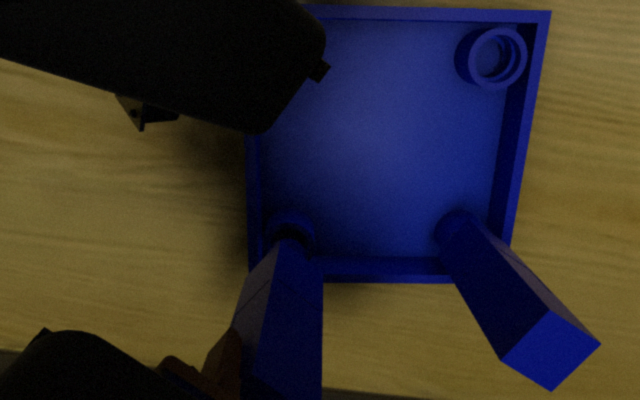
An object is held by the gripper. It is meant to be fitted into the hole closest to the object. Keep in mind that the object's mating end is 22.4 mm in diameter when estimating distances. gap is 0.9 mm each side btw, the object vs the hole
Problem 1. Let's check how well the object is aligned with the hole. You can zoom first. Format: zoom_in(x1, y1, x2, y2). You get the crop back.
zoom_in(190, 200, 360, 370)
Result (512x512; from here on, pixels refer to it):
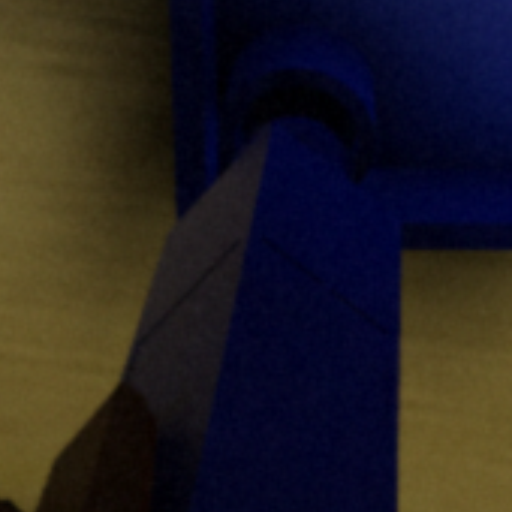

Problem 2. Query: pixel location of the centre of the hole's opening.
(296, 141)

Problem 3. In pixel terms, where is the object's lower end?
(295, 162)

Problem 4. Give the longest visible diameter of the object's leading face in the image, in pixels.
104

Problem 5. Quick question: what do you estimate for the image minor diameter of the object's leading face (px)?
94

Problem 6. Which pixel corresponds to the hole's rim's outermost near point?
(301, 84)

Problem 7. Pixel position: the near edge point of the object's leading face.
(299, 114)

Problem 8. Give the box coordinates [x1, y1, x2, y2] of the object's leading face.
[243, 114, 347, 209]

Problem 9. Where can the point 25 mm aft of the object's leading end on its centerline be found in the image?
(284, 227)

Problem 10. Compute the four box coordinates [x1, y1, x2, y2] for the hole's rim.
[235, 84, 358, 196]

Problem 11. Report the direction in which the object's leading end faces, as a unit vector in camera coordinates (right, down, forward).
[0.01, -0.35, 0.94]

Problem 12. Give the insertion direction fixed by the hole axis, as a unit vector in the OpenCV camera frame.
[-0.03, -0.34, 0.94]

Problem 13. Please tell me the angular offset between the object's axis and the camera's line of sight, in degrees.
28

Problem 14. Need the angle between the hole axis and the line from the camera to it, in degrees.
26

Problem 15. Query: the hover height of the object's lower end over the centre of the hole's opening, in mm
10

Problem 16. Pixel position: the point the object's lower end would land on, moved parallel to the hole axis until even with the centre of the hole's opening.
(297, 140)

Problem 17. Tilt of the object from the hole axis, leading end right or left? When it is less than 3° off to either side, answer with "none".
none

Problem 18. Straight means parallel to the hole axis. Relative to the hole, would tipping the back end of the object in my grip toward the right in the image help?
Yes

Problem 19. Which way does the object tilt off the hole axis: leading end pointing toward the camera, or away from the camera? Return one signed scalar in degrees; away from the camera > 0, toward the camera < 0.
-1

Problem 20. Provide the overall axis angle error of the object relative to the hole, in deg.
2

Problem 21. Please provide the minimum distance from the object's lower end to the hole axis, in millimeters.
0
